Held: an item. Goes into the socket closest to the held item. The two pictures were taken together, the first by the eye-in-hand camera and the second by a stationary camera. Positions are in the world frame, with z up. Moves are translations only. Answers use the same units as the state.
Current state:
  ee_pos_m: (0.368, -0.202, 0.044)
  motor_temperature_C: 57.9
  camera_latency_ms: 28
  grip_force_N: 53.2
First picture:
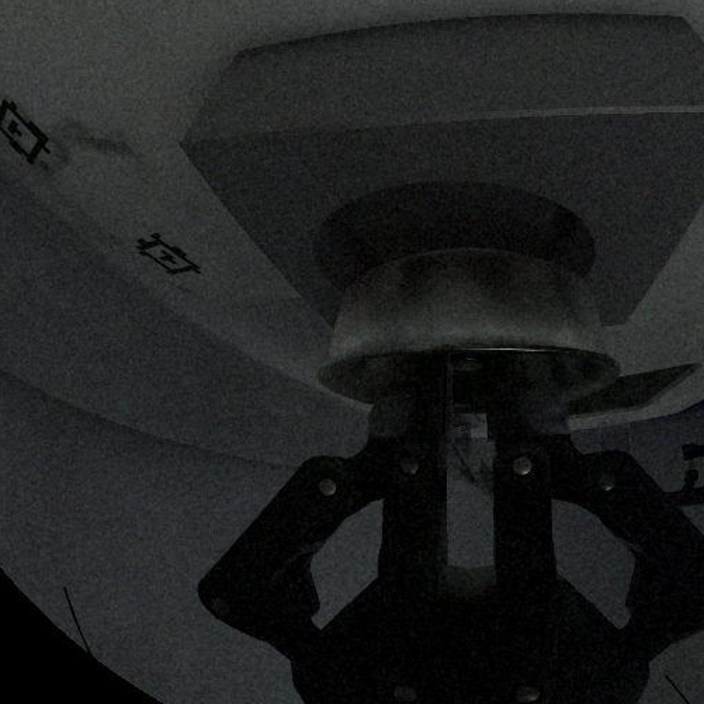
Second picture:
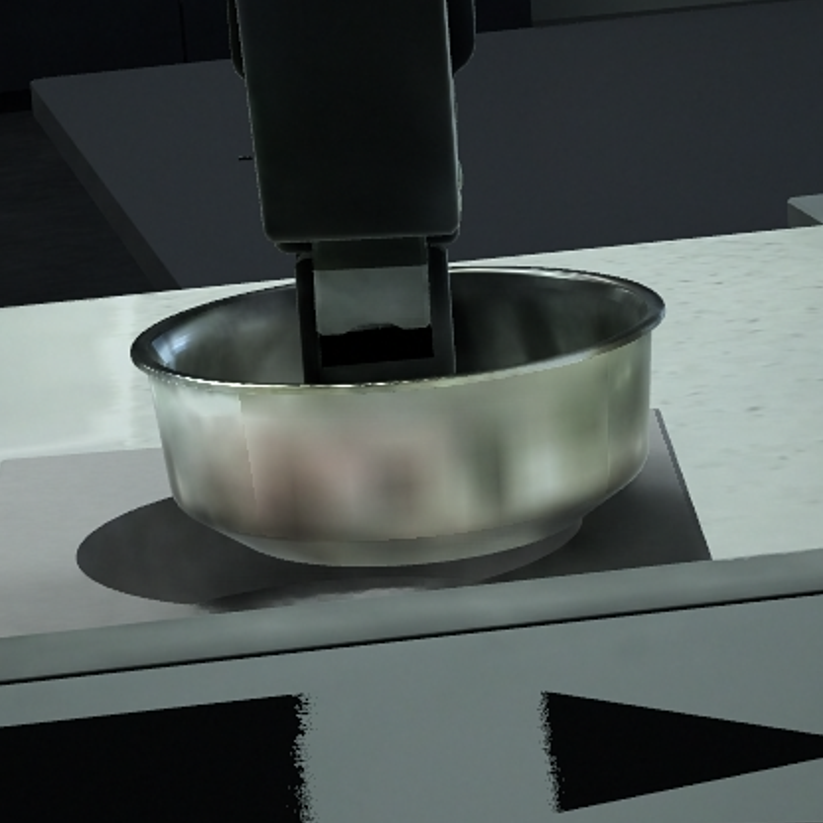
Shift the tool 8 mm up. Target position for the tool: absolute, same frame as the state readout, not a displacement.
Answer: (0.368, -0.202, 0.052)

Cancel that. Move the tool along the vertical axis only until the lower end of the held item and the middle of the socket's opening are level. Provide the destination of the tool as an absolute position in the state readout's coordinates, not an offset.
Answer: (0.368, -0.202, 0.044)

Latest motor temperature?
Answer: 57.9 C
